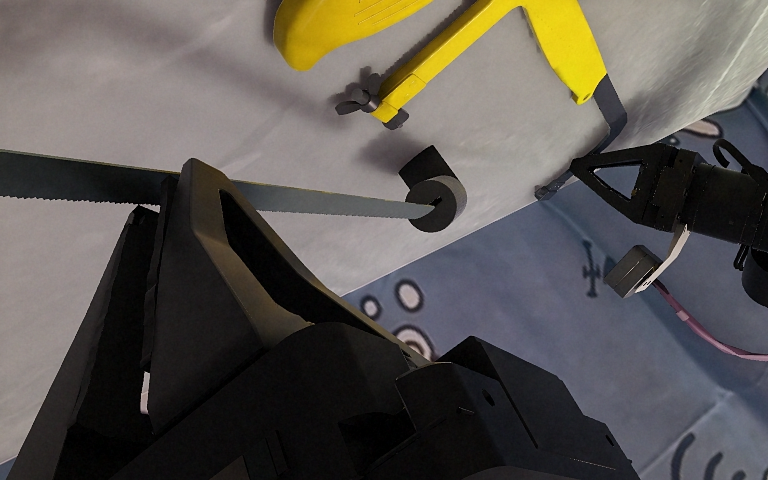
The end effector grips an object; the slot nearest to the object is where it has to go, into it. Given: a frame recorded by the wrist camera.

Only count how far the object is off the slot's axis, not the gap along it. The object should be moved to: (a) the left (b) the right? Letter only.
a
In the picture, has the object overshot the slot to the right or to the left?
It has overshot to the right.
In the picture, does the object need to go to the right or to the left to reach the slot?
It needs to go to the left.
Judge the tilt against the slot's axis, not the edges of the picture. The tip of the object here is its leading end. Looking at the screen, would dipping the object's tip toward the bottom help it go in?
No
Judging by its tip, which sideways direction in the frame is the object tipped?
Right
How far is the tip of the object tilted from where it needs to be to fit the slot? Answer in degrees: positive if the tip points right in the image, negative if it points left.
+8.4°
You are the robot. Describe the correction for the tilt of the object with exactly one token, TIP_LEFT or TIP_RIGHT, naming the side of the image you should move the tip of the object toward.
TIP_LEFT
